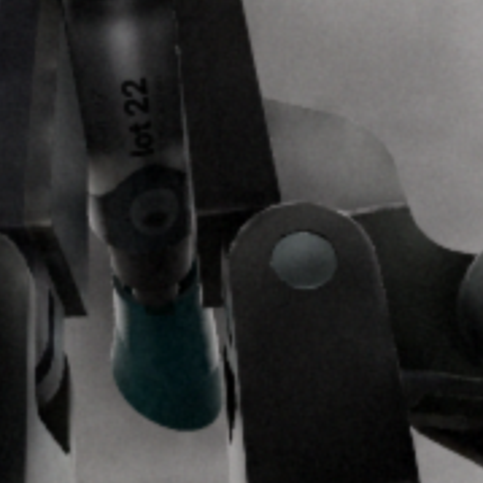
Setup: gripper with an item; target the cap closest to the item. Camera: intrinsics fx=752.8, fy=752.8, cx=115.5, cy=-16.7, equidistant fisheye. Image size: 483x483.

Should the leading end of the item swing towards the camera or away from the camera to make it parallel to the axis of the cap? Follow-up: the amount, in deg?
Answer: 4° towards
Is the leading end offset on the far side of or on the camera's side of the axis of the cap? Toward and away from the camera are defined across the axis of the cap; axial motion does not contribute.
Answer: camera's side
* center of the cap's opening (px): [158, 273]
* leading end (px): [163, 310]
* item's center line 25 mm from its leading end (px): [150, 205]
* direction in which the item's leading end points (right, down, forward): [0.11, 0.88, 0.46]
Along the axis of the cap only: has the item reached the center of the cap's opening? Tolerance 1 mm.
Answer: yes
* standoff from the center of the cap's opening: 0.8 mm
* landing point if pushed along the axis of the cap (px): [163, 313]
